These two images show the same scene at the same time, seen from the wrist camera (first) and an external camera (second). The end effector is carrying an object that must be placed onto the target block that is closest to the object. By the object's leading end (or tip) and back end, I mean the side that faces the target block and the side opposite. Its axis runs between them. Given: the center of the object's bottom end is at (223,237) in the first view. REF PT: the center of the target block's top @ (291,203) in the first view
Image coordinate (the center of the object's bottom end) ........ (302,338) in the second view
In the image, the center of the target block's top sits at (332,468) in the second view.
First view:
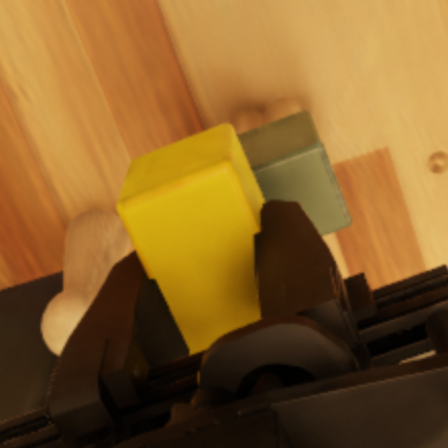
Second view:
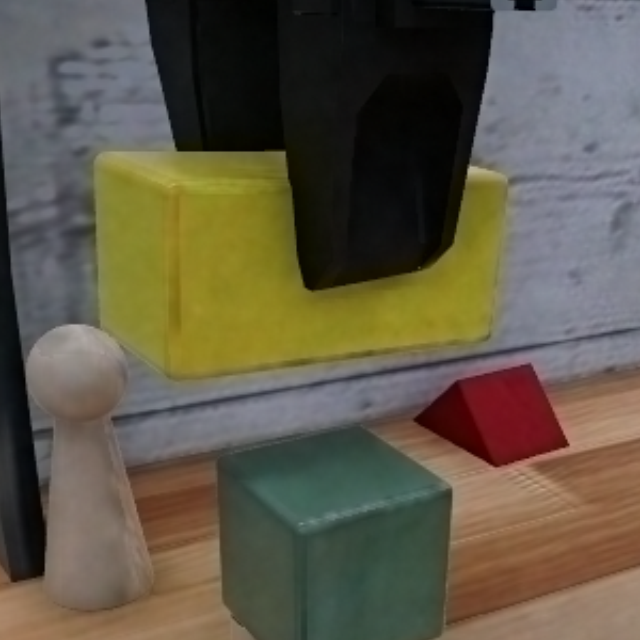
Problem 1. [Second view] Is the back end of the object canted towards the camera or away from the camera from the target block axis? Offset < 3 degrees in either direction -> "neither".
neither
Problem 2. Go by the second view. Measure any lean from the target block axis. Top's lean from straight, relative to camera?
2° away from the camera.
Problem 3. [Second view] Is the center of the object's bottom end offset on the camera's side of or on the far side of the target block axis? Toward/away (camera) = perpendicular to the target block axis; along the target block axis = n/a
far side
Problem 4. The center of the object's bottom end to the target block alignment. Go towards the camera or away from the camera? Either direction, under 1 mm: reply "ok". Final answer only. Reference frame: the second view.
towards
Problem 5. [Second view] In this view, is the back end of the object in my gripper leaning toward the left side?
No
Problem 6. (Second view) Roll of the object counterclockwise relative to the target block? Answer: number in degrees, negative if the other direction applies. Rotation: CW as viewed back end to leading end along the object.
1
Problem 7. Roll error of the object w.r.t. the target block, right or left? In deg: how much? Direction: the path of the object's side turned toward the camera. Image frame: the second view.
right, 1 degree
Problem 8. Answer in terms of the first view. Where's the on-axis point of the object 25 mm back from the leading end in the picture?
(222,287)
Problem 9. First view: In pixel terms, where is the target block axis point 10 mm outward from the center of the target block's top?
(295,220)
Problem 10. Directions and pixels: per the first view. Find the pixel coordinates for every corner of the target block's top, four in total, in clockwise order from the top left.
(226,178), (323,142), (355,227), (261,261)
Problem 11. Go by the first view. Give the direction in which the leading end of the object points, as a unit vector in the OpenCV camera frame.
[0.00, -0.21, 0.98]
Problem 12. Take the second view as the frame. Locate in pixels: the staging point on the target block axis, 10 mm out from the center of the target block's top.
(332,409)
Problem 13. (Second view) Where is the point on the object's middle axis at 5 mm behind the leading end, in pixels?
(303,309)
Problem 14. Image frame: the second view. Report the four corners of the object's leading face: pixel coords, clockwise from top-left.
(97,333), (401,303), (494,344), (169,387)
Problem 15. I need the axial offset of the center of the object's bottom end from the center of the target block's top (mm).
15 mm
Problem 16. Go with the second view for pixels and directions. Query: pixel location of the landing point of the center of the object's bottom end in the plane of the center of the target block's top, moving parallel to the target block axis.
(303,420)
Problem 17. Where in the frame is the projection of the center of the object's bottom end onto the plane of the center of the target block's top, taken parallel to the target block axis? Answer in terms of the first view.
(222,210)
